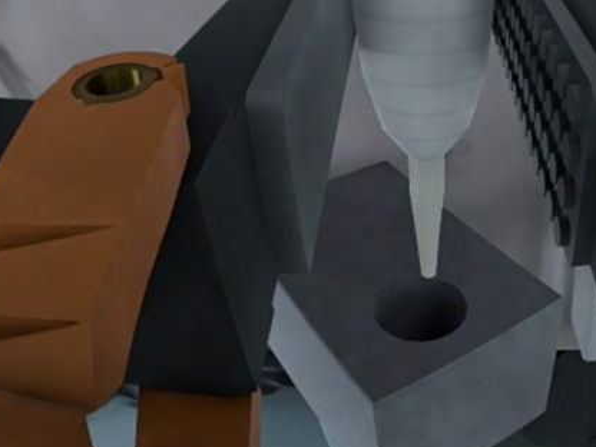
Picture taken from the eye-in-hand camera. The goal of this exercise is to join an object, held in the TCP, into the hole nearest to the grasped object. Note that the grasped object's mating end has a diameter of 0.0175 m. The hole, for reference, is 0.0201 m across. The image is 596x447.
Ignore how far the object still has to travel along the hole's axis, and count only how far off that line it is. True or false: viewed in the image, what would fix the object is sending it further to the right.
False
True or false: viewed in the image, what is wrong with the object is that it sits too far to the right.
True
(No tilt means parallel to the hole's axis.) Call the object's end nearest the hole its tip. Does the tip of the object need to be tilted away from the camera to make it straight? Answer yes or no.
yes
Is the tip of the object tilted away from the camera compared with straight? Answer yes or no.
no
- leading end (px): (428, 273)
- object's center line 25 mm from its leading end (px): (426, 167)
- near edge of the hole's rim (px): (420, 342)
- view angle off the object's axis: 53°
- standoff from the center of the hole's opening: 10.3 mm
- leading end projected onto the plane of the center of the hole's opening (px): (429, 307)
